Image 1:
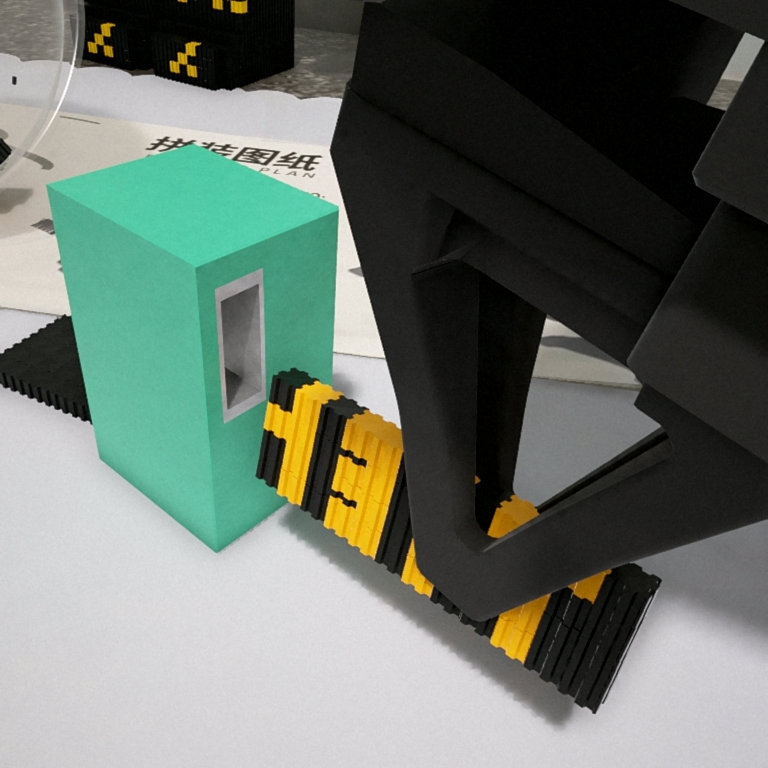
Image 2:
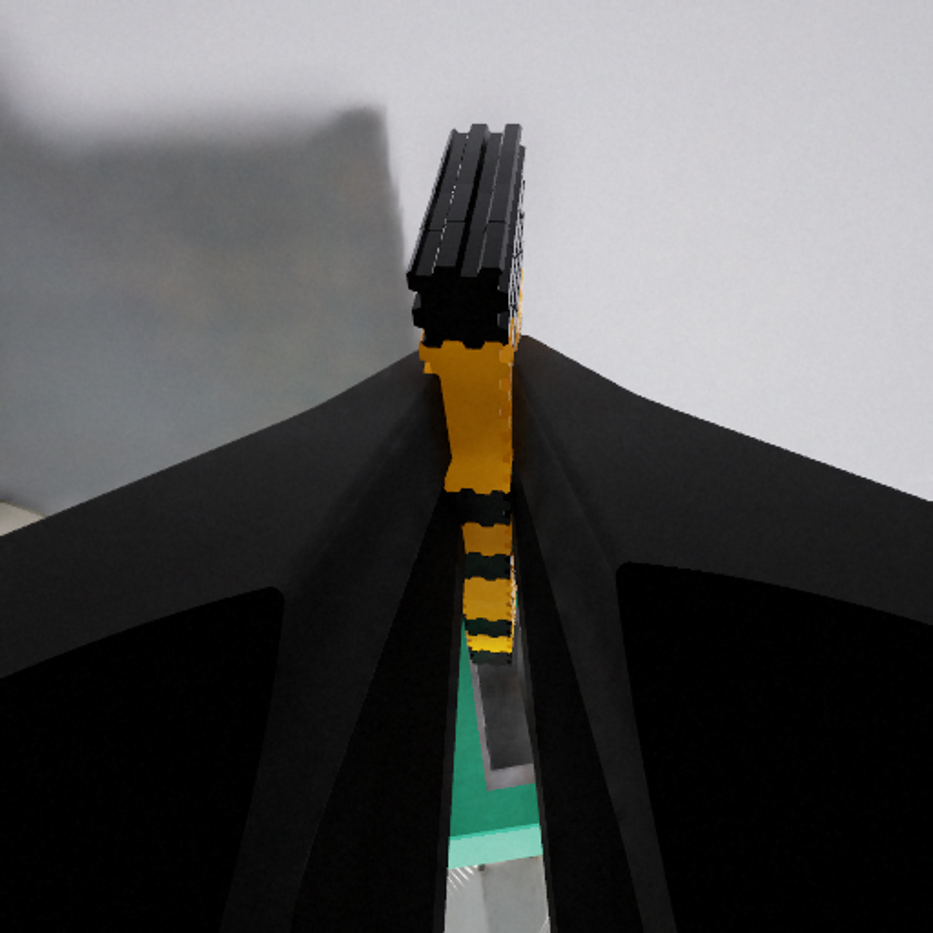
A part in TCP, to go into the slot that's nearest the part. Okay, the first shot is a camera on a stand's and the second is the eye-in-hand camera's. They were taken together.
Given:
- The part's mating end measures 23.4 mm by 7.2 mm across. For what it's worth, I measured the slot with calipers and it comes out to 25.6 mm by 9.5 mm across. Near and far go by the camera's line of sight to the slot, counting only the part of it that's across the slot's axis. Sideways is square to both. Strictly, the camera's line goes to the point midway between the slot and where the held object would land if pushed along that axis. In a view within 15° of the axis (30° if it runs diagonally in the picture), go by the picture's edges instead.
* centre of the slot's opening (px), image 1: (242, 348)
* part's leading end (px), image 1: (273, 421)
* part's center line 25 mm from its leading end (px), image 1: (367, 482)
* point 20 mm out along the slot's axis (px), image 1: (316, 393)
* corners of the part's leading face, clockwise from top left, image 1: (269, 373), (295, 366), (277, 465), (252, 475)
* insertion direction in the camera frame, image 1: [-0.76, -0.43, 0.48]
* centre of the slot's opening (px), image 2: (505, 689)
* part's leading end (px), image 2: (497, 603)
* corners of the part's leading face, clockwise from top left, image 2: (484, 547), (519, 550), (511, 668), (472, 664)
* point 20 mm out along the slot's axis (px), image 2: (502, 648)
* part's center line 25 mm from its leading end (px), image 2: (494, 531)
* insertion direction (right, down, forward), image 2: [0.07, 0.63, 0.77]
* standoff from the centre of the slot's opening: 9.4 mm
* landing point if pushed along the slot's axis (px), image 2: (498, 624)
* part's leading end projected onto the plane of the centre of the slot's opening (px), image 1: (241, 401)
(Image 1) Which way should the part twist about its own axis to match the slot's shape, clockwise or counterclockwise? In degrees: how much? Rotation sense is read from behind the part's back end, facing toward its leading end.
14° counterclockwise
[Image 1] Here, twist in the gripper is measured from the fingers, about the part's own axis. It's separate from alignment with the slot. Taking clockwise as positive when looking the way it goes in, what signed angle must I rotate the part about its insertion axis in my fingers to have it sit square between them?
-6°
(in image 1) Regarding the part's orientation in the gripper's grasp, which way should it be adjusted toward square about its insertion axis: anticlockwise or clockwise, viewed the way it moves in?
Anticlockwise
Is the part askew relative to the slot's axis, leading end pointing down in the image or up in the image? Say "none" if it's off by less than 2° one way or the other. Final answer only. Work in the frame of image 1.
none
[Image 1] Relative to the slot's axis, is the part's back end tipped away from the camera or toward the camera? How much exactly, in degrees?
1° toward
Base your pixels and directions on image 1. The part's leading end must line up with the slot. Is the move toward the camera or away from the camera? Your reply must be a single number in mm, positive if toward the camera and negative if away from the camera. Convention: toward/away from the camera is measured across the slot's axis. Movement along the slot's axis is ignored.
8.9
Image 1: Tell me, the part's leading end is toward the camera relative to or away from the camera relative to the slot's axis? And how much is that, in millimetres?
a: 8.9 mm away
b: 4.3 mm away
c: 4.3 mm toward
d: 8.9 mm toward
a
